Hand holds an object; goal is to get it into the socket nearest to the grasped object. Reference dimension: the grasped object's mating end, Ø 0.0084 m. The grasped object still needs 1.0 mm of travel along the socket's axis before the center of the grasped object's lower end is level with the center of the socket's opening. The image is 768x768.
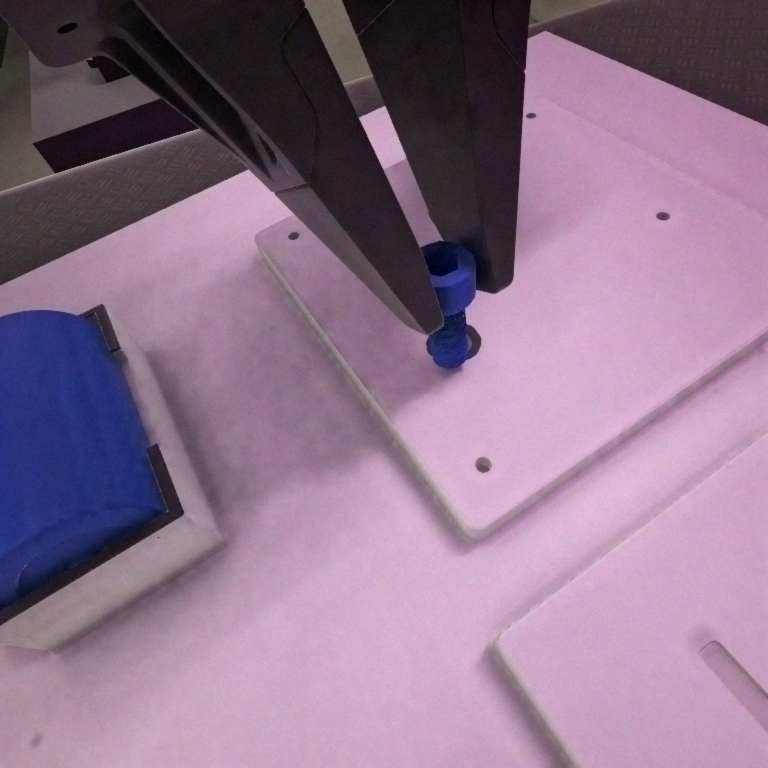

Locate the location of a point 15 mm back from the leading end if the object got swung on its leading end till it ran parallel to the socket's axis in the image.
(448, 313)
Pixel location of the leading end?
(450, 355)
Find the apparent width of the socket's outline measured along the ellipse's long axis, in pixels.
37 px
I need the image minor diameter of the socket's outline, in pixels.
29 px
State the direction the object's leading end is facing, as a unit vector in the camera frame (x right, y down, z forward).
[0.16, 0.58, 0.80]
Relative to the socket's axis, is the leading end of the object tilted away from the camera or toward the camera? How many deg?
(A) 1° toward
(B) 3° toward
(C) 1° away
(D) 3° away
B
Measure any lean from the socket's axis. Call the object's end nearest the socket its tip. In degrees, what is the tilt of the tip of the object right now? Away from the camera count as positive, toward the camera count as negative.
-3°
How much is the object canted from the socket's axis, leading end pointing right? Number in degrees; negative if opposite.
2
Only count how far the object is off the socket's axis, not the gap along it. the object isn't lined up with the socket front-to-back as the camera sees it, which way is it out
forward, toward the camera
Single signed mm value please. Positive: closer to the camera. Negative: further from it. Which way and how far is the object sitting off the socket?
4.9
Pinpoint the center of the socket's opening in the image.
(453, 341)
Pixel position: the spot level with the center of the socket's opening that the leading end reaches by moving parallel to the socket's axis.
(450, 358)
